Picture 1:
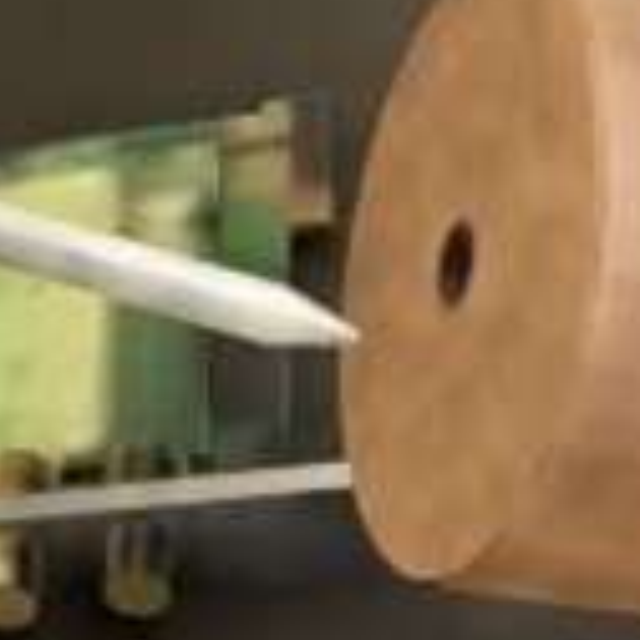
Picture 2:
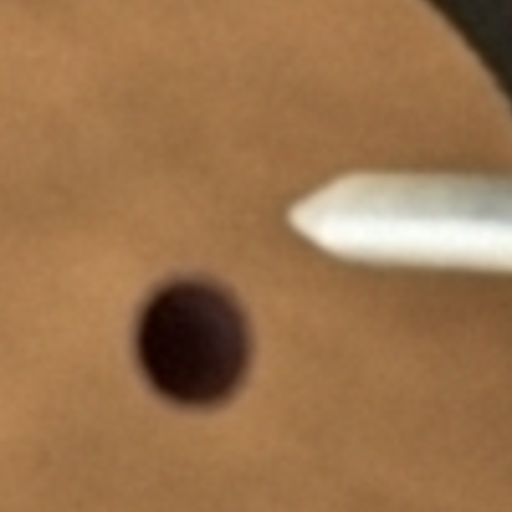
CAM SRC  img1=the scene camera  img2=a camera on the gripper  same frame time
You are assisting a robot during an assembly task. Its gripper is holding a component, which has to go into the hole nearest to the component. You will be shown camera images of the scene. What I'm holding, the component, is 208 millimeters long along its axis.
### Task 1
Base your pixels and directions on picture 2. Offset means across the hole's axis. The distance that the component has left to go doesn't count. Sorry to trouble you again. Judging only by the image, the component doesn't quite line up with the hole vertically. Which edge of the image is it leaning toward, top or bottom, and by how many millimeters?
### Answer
Top, 5 mm
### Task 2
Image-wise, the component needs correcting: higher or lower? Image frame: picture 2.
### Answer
Lower
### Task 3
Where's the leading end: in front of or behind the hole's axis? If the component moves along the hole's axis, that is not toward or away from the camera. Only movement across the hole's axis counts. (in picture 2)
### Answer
behind
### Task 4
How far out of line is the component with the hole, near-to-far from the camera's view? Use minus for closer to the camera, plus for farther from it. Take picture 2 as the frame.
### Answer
+4 mm
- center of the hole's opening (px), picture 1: (455, 264)
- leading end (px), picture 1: (357, 338)
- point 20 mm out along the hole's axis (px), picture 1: (169, 222)
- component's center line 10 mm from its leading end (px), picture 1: (218, 297)
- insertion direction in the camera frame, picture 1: [0.98, 0.14, 0.14]
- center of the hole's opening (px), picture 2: (192, 343)
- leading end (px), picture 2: (298, 216)
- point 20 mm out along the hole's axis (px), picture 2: (408, 296)
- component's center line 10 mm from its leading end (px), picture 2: (403, 220)
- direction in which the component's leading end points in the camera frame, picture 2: [-0.43, 0.07, 0.90]
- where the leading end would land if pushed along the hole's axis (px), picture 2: (240, 230)
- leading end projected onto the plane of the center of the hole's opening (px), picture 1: (437, 349)
